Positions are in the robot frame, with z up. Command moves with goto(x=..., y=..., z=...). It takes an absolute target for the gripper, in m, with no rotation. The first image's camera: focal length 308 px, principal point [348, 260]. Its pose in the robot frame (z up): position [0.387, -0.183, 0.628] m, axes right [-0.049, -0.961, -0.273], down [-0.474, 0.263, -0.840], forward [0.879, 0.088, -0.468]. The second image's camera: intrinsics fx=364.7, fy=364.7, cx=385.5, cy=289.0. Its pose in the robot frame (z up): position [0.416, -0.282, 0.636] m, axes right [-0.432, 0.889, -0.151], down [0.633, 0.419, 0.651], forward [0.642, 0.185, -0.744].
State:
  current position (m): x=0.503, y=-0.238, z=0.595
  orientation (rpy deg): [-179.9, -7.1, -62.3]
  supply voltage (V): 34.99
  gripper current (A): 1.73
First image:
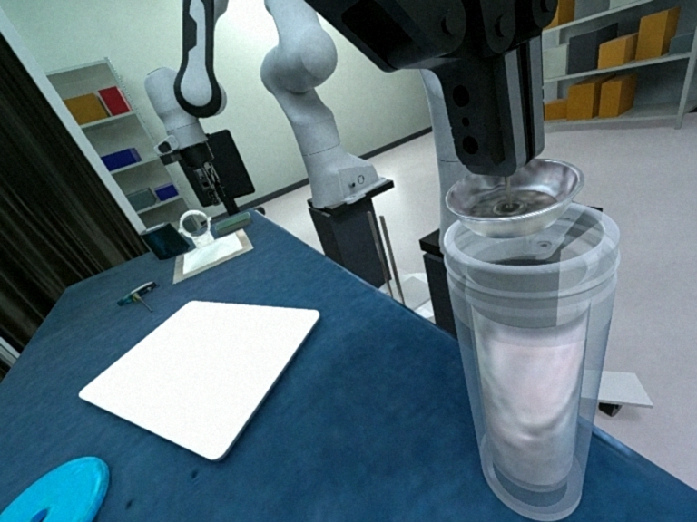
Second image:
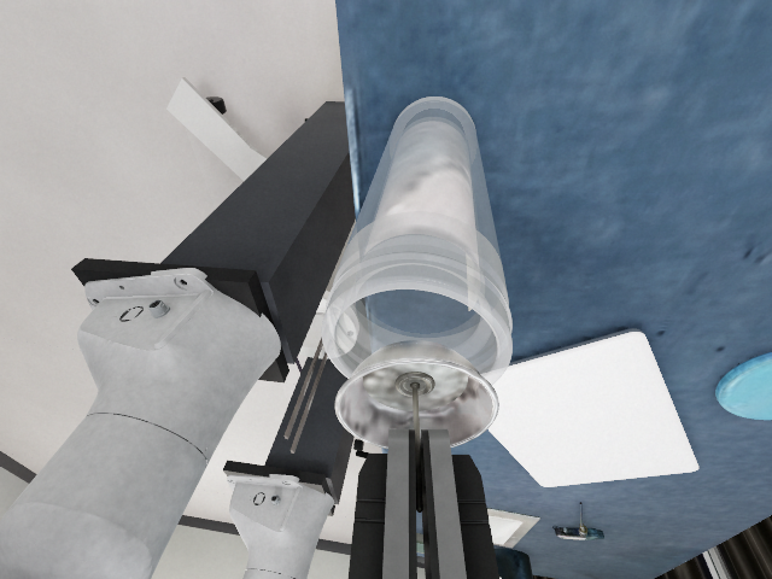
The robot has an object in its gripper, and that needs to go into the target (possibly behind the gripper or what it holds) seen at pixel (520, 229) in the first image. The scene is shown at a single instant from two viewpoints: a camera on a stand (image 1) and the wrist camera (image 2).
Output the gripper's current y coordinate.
-0.238 m

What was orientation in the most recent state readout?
[-179.9, -7.1, -62.3]

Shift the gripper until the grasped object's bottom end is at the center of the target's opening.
goto(x=0.500, y=-0.241, z=0.590)
